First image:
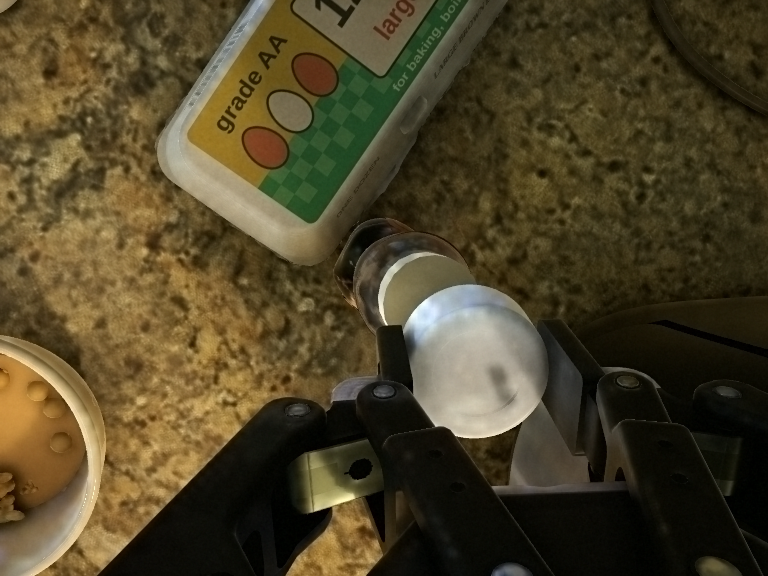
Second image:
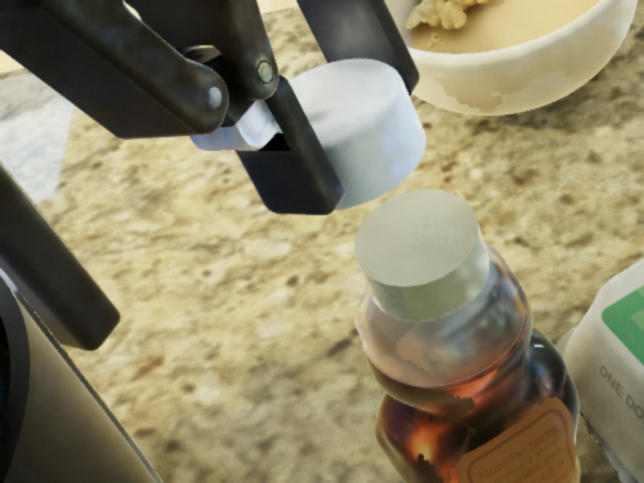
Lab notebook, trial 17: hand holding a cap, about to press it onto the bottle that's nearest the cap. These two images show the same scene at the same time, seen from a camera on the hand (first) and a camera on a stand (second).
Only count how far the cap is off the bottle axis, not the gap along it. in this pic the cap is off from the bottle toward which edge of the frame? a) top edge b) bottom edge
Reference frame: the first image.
b

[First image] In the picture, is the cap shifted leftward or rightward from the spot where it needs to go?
It's shifted rightward.

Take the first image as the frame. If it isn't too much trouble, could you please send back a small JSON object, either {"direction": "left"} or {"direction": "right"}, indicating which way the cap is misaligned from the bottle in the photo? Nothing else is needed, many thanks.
{"direction": "right"}

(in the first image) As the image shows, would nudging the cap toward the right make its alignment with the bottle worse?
Yes

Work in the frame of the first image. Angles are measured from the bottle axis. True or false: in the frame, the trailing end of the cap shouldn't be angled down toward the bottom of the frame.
True

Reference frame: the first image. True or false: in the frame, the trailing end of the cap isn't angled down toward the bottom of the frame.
False

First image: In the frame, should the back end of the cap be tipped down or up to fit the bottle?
up

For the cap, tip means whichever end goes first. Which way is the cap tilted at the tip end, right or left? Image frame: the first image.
Right
